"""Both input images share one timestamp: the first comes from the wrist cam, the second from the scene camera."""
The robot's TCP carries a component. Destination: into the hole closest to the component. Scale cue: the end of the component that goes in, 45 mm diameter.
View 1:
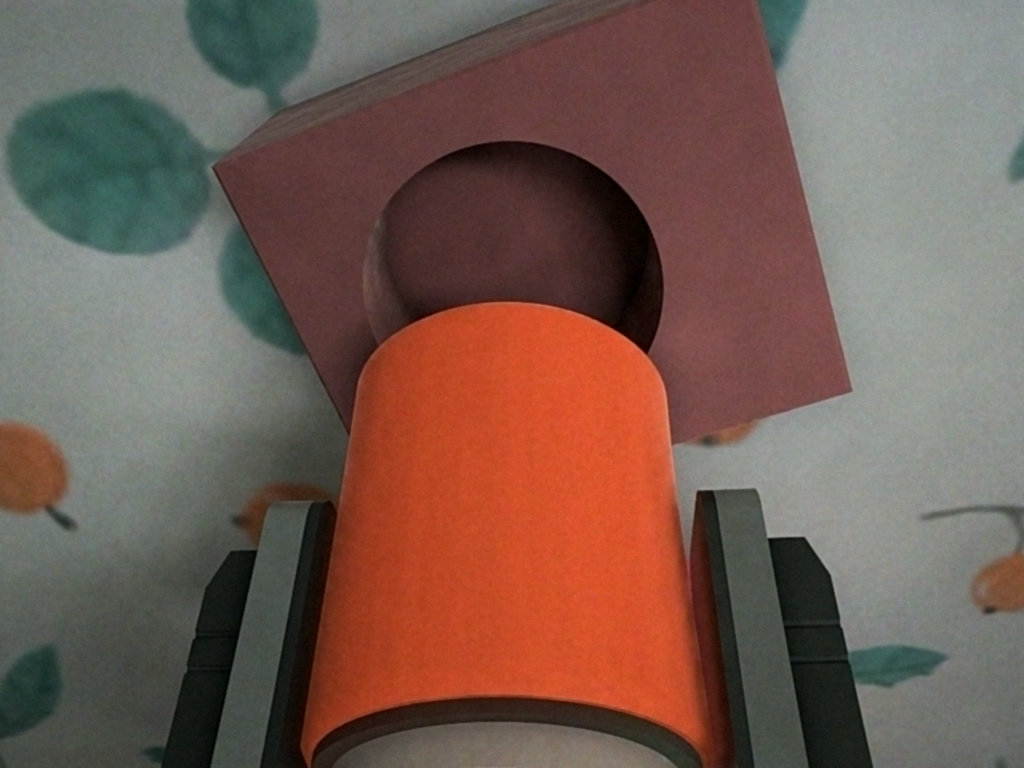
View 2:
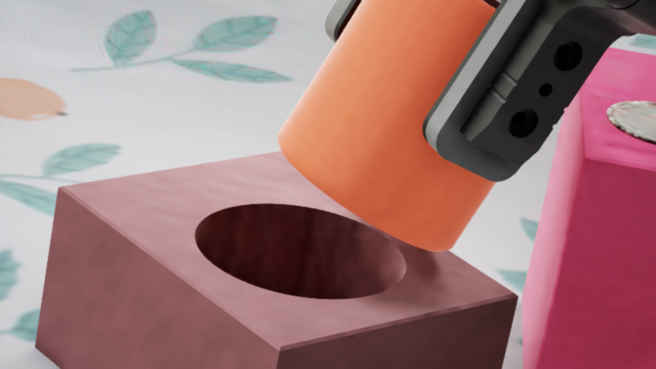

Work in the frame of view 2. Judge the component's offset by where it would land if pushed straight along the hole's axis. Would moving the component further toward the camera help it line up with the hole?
Yes
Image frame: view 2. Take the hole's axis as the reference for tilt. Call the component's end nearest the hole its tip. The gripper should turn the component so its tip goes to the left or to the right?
So the tip goes to the right.
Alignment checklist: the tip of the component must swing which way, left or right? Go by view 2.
right
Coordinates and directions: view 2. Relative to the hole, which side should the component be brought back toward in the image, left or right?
Left
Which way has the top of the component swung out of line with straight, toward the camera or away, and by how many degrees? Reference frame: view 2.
Away from the camera, 10.6°
